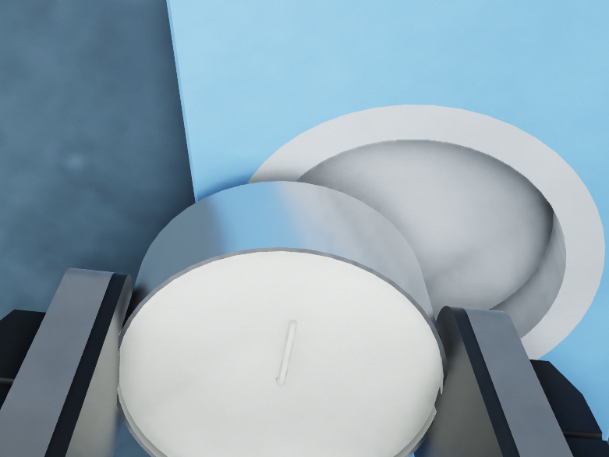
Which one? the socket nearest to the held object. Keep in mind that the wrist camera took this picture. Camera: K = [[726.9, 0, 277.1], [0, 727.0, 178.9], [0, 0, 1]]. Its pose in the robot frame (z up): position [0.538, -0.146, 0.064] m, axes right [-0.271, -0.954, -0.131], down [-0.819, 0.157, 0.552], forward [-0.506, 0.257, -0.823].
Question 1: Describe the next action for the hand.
Tilt the held object's back end 7° left and 7° away from the camera, pivoting on its leading end. Move the held object 16 mm right and 4 mm toward the camera. Then guide it straight in.

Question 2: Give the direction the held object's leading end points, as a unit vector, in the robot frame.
[-0.07, 0.15, -0.99]

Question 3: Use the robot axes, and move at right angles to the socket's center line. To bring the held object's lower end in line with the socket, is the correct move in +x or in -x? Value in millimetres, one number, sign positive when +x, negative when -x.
-1

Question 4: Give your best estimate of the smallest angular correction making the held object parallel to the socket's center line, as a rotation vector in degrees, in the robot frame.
[-8, -4, 0]

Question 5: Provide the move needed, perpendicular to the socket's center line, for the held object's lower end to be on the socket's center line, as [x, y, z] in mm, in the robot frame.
[-0.8, -16.9, 0.0]

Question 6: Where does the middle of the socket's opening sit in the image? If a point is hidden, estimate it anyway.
(408, 268)

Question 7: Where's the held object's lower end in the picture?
(280, 306)

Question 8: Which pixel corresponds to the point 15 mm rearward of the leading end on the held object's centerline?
(279, 388)

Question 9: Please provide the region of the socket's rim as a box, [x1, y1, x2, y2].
[260, 139, 566, 371]

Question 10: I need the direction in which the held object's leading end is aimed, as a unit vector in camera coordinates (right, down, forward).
[0.01, -0.46, 0.89]

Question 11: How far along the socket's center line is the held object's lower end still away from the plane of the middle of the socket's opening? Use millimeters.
6 mm

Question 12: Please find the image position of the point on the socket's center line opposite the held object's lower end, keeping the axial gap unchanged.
(409, 296)
